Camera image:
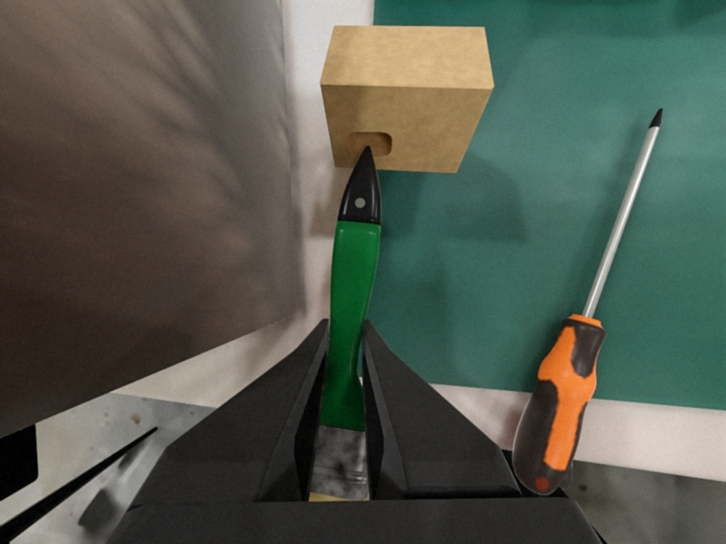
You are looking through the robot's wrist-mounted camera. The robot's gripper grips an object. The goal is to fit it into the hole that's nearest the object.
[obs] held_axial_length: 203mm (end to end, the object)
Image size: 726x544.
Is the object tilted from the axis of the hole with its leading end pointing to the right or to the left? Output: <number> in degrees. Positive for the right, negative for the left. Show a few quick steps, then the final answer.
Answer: Leading end at (368, 147)
50 mm back along its center line: (356, 249)
If it were straight, that would be at (357, 237)
The difference has a component of 0.2 px to the left
At about 2.26 px/mm, that's 0.2 / 2.26 = 0.1 mm
Its back end leans asin(0.1 / 50) = 0° that way
Answer: 0
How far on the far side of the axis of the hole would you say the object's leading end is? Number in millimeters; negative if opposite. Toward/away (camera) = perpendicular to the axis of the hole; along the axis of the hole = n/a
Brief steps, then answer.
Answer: Leading end at (368, 147), hole at (369, 144)
Gap along the axis ≈ 1.4 mm
Pushed straight in, it lands at (368, 145)
Its miss has a component of 0.6 px further from the camera
Scale that way ≈ 1.77 px/mm
Offset = 0.6 / 1.77 = 0.3 mm
Answer: 0.3
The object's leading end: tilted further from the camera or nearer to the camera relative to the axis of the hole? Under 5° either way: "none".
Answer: nearer
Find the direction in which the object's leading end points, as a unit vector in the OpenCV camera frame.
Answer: [0.12, -0.99, 0.02]
